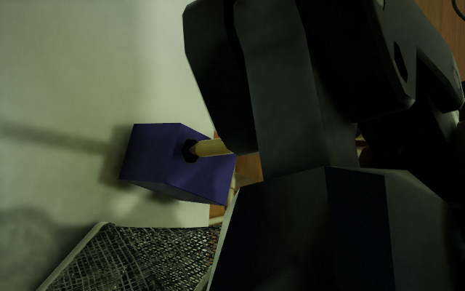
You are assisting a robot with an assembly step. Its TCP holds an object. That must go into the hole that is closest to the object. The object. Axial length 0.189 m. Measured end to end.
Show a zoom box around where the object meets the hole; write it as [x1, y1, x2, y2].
[150, 100, 250, 200]
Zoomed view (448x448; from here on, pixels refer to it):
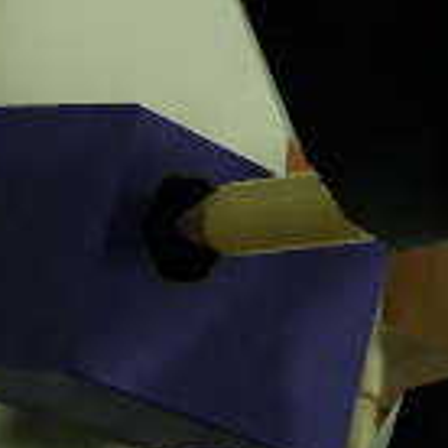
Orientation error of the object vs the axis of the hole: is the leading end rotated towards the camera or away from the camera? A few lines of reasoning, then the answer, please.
Leading end at [172, 228]
20 mm back along its center line: [283, 213]
If it were straight, that would be at [302, 232]
The difference has a component of 17.2 px towards the camera
At about 6.52 px/mm, that's 17.2 / 6.52 = 2.6 mm
Its rear end leans asin(2.6 / 20) = 7° that way, so its leading end points away from the camera
Answer: away
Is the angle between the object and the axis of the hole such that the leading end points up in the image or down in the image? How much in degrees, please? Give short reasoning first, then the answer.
Leading end at [172, 228]
20 mm back along its center line: [283, 213]
If it were straight, that would be at [302, 232]
The difference has a component of 17.8 px up in the image
At about 9.45 px/mm, that's 17.8 / 9.45 = 1.9 mm
Its rear end leans asin(1.9 / 20) = 5° that way, so its leading end points down in the image
Answer: down, 5°
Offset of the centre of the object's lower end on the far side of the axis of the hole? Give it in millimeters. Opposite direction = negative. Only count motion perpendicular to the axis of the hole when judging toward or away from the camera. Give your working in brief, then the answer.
Leading end at [172, 228], hole at [185, 229]
Gap along the axis ≈ 0.9 mm
Pushed straight in, it lands at [166, 228]
Its miss has a component of 18.9 px towards the camera
Scale that way ≈ 6.46 px/mm
Offset = 18.9 / 6.46 = 2.9 mm
Answer: -2.9
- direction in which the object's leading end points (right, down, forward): [-0.65, 0.08, 0.75]
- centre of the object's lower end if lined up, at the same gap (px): [191, 229]
